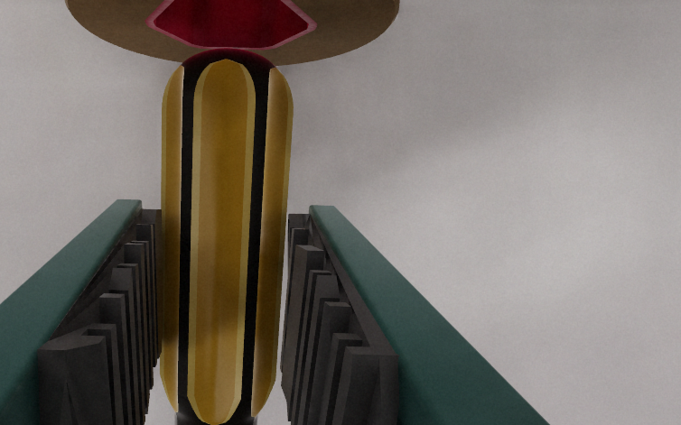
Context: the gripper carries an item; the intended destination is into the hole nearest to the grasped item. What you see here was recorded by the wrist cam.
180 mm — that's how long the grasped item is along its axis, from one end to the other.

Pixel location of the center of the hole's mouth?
[230, 25]

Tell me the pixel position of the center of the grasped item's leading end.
[229, 52]

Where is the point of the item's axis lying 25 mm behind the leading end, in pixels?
[223, 215]

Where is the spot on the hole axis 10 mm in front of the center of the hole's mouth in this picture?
[227, 92]

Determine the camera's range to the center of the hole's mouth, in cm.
8.4 cm

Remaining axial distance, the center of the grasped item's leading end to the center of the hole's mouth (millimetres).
4.5 mm

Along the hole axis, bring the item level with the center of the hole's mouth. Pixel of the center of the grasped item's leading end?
[230, 20]

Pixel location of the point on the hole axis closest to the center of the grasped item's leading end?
[229, 56]

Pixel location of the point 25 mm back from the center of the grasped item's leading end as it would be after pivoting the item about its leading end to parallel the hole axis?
[223, 215]

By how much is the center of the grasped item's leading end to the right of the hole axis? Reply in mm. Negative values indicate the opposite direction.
0.0

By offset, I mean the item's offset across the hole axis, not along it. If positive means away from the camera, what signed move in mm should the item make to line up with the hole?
+2.1 mm

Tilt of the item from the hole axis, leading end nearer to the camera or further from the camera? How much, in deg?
Nearer, 1°
